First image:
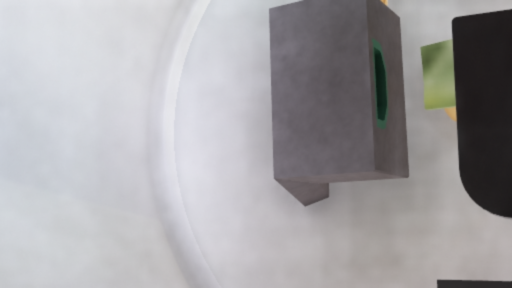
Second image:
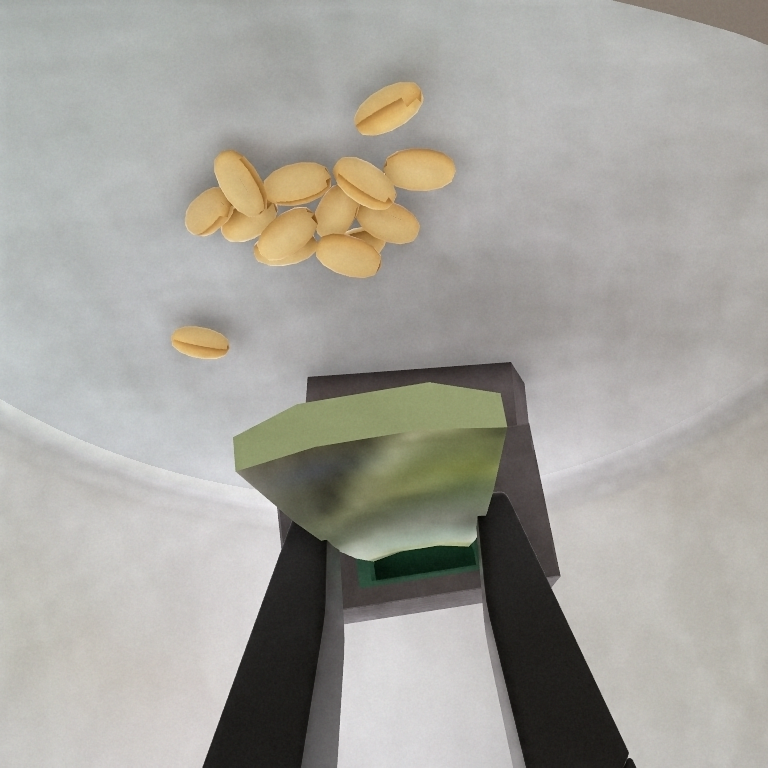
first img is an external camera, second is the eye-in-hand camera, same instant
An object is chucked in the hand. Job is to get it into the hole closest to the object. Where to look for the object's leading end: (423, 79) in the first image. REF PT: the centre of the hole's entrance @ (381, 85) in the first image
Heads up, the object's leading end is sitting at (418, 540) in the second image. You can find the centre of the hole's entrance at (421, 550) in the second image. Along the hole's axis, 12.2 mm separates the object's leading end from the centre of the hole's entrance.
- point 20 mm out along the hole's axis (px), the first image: (451, 74)
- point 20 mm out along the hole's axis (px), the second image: (415, 533)
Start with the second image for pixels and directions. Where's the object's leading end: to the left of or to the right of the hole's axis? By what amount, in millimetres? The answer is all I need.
0 mm
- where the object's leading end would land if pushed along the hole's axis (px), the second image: (422, 550)
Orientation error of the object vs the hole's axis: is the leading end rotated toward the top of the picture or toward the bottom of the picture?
up
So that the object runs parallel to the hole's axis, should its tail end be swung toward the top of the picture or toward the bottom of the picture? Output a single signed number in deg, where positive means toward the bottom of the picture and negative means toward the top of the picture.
-2
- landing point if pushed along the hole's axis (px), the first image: (381, 85)
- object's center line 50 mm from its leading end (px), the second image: (400, 492)
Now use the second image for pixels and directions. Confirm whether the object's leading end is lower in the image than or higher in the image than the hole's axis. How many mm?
0 mm
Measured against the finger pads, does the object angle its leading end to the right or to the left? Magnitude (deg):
0°
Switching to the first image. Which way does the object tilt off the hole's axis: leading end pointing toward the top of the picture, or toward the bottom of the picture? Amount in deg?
down, 1°
